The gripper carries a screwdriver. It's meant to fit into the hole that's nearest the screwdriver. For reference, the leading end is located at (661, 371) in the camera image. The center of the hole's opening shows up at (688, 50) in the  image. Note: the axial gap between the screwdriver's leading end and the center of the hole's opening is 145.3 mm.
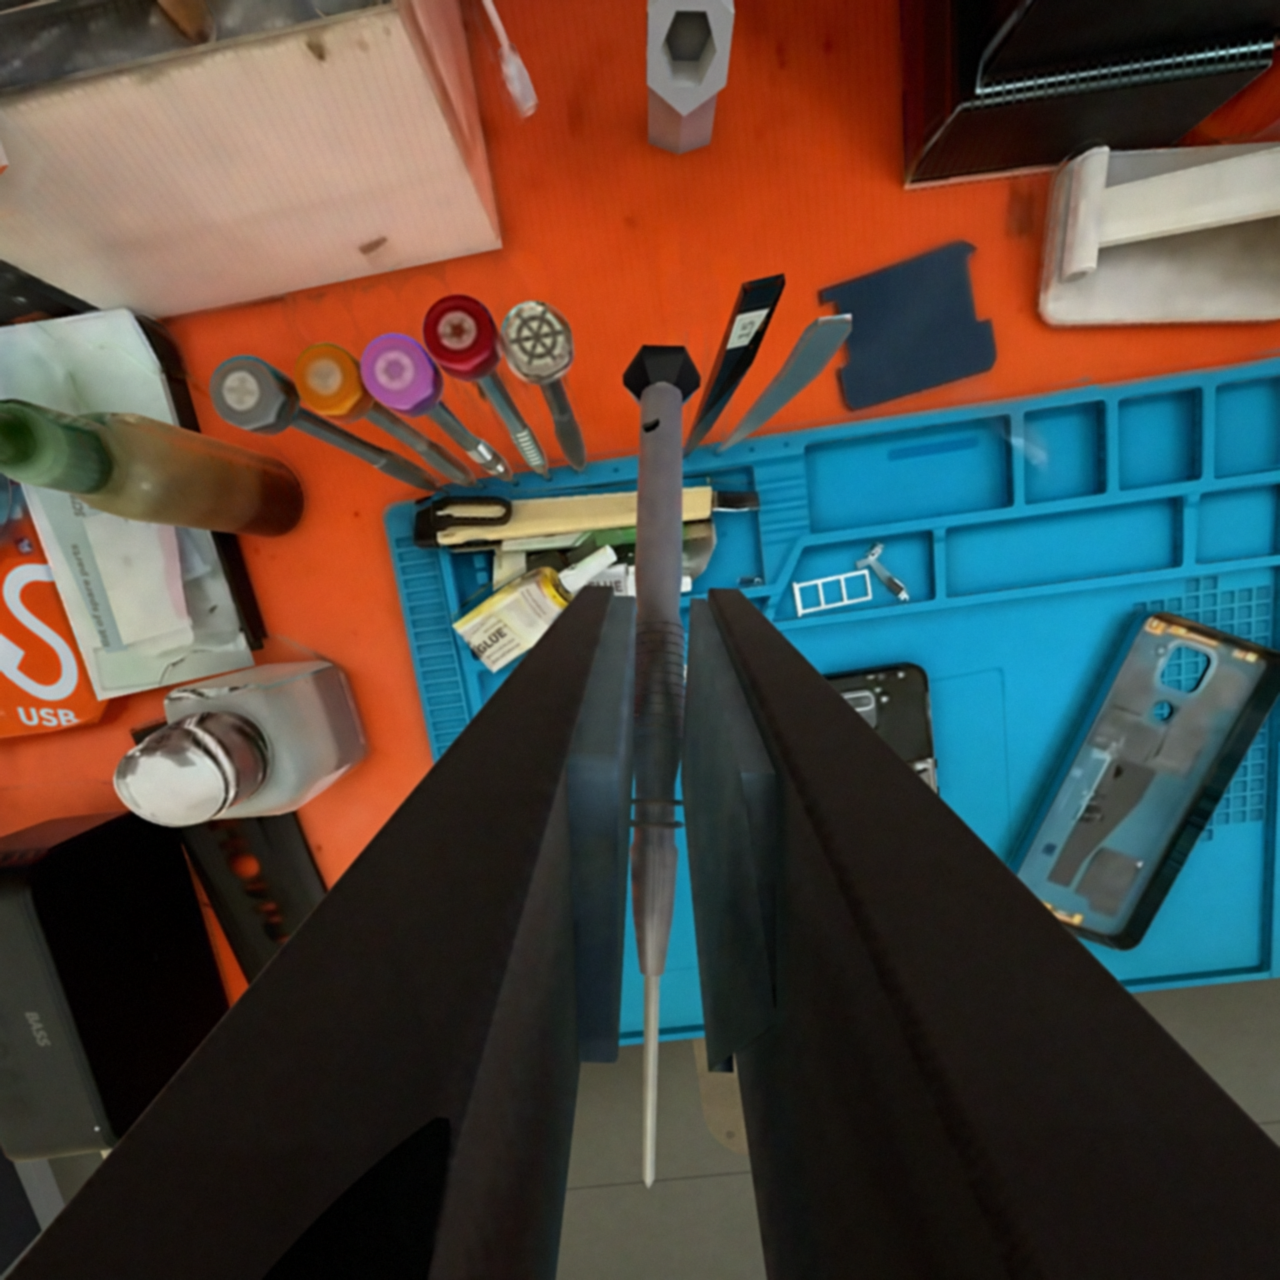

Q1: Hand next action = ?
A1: Swing the screwdriver's rear end 4.8° nearer to the camera, pivoting on its leading end. Move the screwdriver 7 mm to the right. Then slide it straight in.

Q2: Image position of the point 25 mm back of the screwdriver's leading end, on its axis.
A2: (660, 477)

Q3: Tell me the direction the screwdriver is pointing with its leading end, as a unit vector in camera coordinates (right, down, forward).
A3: [0.03, -0.95, 0.32]

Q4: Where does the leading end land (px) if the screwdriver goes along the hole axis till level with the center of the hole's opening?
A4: (666, 52)

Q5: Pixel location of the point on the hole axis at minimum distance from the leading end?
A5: (696, 370)

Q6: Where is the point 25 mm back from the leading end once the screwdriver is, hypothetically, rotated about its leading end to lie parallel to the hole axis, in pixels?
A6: (660, 469)
